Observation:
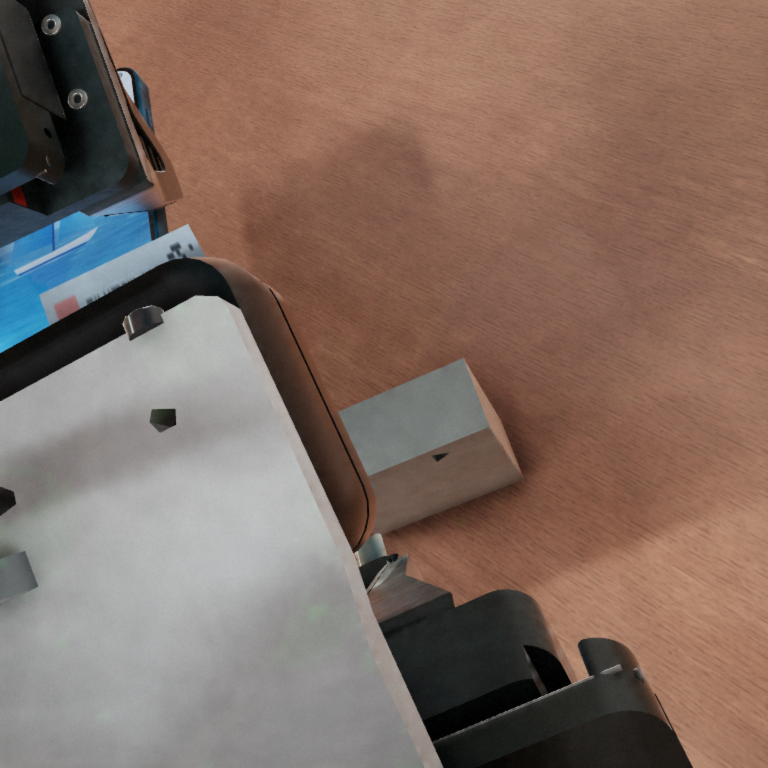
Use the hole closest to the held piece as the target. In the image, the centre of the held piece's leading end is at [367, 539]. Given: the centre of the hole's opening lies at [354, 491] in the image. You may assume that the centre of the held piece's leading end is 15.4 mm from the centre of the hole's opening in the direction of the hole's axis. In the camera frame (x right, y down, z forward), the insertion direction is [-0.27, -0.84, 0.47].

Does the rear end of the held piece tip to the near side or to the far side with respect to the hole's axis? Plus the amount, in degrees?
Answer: near side, 13 deg
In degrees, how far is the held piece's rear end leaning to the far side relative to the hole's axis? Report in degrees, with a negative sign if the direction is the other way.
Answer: -13
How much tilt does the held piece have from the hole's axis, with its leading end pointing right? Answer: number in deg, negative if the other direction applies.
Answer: 0
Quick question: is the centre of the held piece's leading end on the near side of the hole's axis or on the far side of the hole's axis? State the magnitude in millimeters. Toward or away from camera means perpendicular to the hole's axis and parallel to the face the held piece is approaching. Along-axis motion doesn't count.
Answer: near side, 2.3 mm
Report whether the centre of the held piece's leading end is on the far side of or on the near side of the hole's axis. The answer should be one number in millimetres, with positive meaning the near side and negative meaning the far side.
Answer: 2.3
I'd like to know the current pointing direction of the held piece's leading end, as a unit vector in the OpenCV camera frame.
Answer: [-0.25, -0.72, 0.65]
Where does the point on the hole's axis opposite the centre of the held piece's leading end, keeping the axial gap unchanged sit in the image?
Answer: [369, 541]
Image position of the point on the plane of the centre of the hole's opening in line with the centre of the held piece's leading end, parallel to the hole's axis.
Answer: [353, 488]
